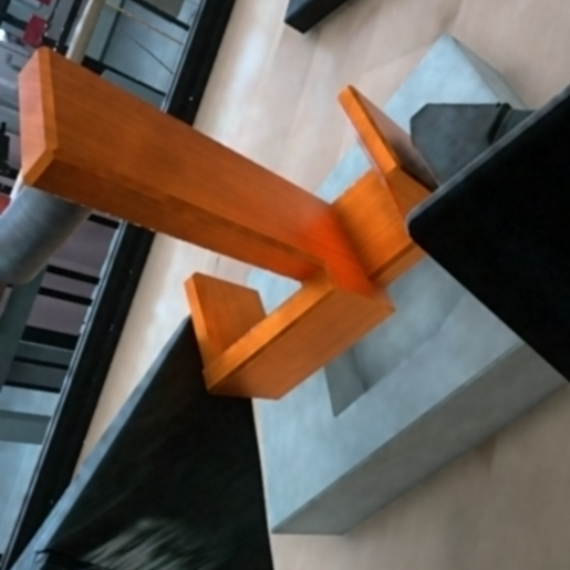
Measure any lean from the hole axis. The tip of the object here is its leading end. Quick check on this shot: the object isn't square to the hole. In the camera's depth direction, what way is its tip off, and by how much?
Away from the camera, 16.6°
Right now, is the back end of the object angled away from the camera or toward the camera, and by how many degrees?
Toward the camera, 16.6 degrees
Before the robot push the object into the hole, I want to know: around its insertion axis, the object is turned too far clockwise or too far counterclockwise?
Too far counterclockwise
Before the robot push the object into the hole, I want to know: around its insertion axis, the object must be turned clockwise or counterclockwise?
Clockwise
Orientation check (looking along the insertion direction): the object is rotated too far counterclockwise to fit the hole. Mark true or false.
True
